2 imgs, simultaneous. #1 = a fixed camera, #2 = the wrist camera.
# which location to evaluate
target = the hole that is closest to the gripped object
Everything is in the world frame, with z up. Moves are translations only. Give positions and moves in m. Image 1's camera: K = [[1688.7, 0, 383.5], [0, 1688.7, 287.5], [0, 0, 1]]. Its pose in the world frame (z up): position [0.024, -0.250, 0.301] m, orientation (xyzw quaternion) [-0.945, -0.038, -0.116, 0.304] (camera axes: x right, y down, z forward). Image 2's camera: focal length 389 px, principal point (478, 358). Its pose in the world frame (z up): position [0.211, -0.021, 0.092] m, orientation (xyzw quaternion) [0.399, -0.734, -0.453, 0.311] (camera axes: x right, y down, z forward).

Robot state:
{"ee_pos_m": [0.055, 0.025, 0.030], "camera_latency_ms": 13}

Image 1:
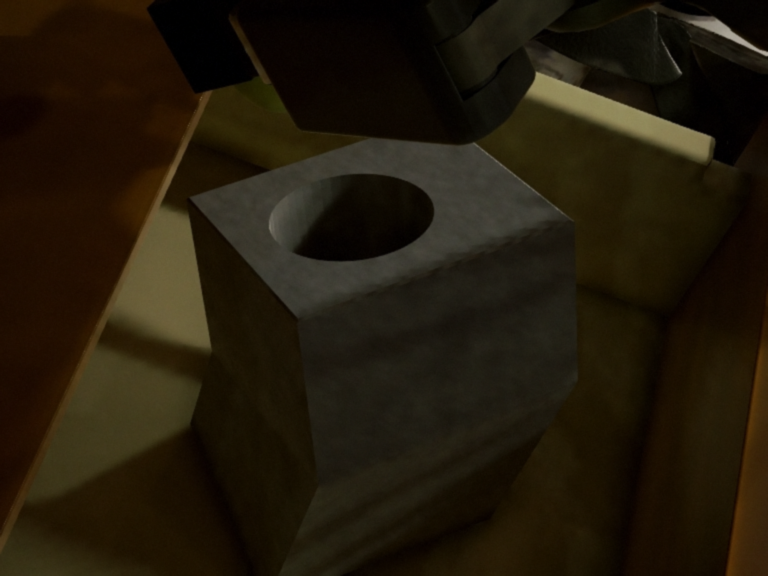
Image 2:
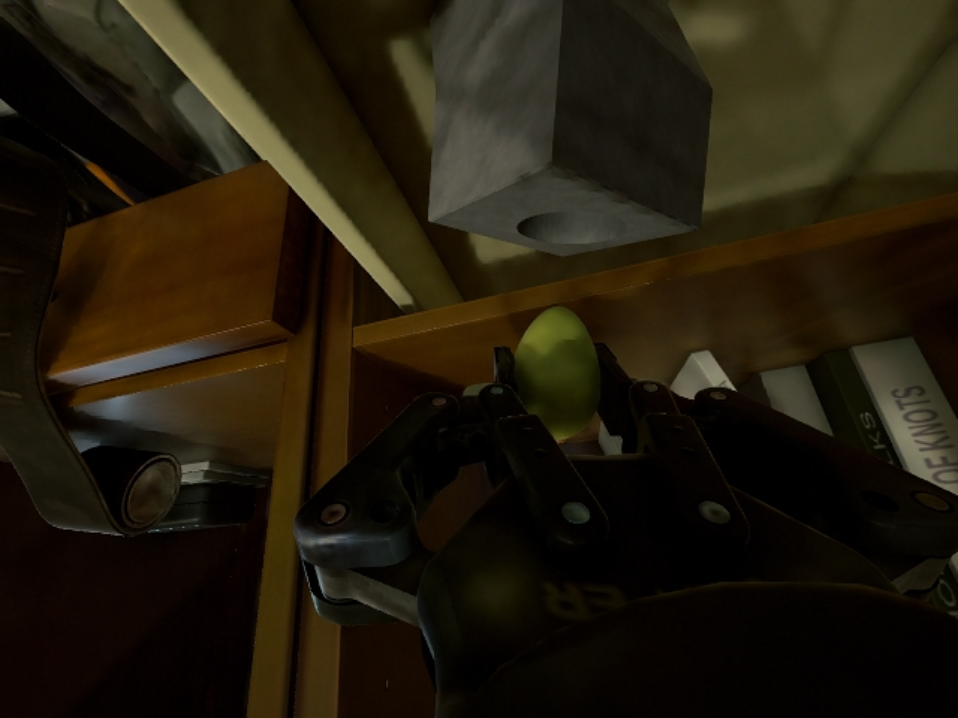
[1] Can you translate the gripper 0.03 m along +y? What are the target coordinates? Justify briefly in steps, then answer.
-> Now at [0.055, 0.025, 0.030]
Move by [0.000, 0.030, 0.000]
x: 0.055 + 0.000 = 0.055
y: 0.025 + 0.030 = 0.055
z: 0.030 + 0.000 = 0.030
Answer: [0.055, 0.055, 0.030]
